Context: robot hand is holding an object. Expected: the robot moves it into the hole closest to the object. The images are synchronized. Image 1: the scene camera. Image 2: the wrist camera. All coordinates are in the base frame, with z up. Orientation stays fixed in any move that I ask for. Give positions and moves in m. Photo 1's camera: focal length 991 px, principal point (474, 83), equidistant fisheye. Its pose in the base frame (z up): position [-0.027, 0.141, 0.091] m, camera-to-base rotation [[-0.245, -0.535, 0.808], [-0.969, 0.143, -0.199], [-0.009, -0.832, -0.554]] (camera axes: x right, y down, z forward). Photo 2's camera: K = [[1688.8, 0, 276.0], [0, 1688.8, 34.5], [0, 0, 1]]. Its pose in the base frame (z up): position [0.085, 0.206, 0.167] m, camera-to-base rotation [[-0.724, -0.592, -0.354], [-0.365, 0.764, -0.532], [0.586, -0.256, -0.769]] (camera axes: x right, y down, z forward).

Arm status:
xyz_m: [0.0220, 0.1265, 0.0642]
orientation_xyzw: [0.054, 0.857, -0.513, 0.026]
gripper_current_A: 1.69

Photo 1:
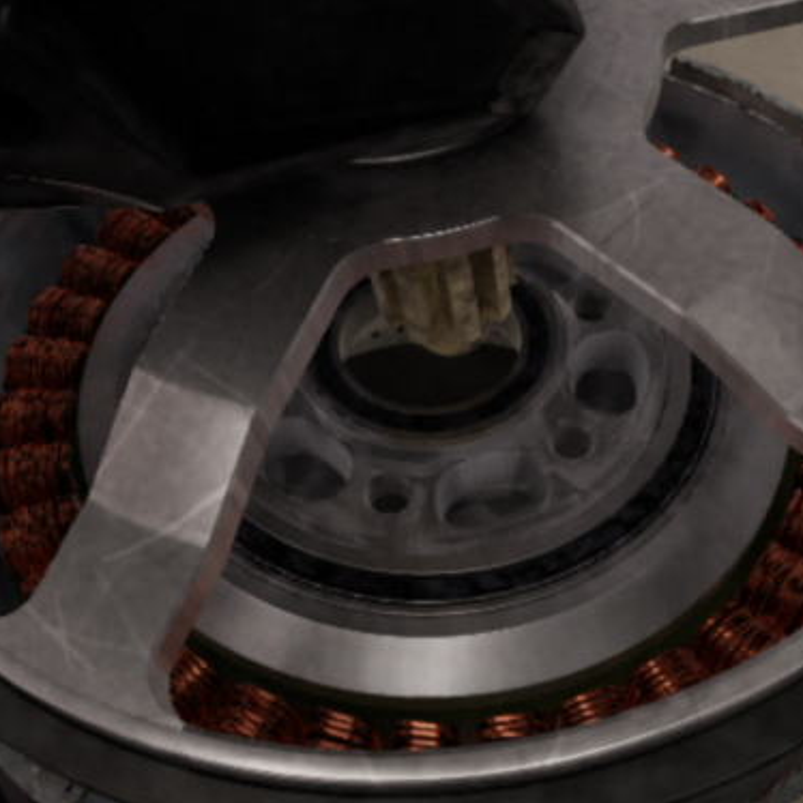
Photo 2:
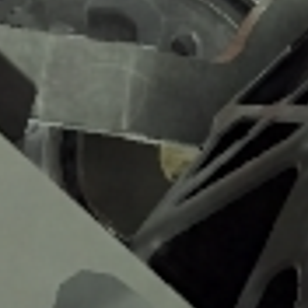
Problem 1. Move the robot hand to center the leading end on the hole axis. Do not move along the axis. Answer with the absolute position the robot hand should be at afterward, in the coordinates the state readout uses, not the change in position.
[0.0238, 0.1282, 0.0642]

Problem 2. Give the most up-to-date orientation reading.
[0.054, 0.857, -0.513, 0.026]

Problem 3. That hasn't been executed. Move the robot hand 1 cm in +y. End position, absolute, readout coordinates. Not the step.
[0.0220, 0.1365, 0.0642]
